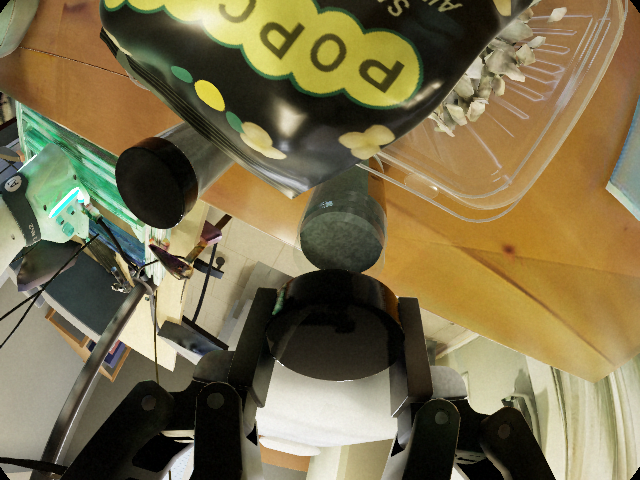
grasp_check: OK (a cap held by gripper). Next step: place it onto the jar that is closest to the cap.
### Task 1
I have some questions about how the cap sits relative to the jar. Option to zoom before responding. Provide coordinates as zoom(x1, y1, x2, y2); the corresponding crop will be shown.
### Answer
zoom(190, 150, 440, 400)
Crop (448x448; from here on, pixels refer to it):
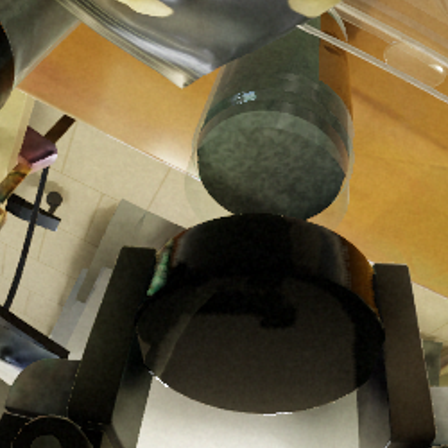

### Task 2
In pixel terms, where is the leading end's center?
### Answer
(261, 302)

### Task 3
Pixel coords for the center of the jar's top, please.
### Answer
(269, 173)

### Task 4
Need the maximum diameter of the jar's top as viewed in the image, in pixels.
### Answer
147

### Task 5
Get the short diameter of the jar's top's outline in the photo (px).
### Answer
112

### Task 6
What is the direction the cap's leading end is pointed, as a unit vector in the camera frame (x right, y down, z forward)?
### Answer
[0.09, -0.54, 0.84]

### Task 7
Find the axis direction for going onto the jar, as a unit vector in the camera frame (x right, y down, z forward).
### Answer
[0.17, -0.62, 0.77]

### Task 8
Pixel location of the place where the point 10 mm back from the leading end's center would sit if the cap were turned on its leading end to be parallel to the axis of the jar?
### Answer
(253, 347)

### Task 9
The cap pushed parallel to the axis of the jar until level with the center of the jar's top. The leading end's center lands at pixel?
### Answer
(280, 174)

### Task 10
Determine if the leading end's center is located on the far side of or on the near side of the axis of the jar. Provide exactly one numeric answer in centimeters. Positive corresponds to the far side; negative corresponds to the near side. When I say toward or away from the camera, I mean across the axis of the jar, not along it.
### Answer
-0.03

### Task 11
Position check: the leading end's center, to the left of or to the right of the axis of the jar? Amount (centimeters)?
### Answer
0.28 cm right

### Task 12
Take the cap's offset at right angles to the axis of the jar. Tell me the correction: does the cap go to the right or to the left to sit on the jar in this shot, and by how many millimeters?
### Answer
To the left, 2.8 millimeters

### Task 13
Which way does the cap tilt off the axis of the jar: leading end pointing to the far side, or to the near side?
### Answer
Far side

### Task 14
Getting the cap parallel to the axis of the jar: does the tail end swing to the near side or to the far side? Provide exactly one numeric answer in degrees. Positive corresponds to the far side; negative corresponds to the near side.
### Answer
6

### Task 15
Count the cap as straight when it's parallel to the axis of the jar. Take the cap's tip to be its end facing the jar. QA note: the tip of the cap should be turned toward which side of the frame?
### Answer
Right

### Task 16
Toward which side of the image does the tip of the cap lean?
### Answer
Left
